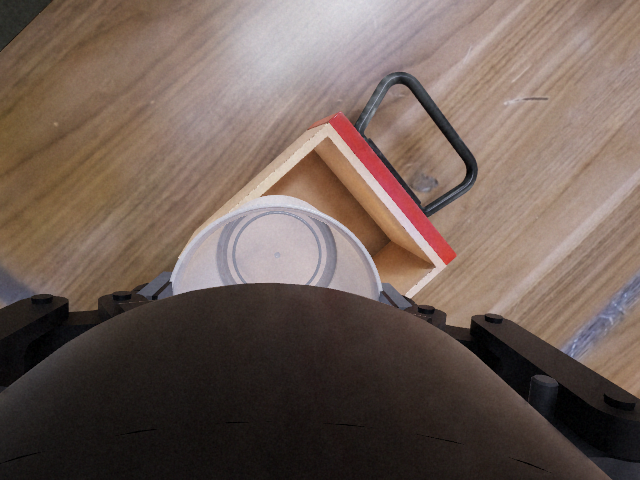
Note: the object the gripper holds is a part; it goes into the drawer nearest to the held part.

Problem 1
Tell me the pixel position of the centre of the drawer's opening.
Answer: [319, 262]

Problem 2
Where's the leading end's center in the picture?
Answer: [277, 254]

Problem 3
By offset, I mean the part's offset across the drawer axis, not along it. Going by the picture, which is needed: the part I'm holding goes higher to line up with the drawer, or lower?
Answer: lower

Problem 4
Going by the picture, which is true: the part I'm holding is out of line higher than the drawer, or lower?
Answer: higher

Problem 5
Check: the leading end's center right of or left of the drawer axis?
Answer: Left

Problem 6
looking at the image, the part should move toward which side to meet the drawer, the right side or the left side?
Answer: the right side

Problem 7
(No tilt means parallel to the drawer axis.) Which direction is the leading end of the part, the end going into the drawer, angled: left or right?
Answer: right

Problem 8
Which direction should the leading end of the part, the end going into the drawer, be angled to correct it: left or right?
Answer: left

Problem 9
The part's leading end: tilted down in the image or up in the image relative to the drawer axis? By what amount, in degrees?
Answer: Down, 1°

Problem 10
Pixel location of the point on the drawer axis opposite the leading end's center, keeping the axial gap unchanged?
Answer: [321, 265]

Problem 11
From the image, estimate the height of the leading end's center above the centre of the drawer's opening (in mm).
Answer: 6 mm

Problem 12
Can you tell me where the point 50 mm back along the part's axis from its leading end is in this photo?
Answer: [277, 277]

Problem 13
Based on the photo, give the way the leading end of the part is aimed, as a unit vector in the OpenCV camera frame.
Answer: [-0.09, -0.17, 0.98]

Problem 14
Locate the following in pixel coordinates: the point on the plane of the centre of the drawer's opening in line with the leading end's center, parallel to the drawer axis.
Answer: [276, 252]
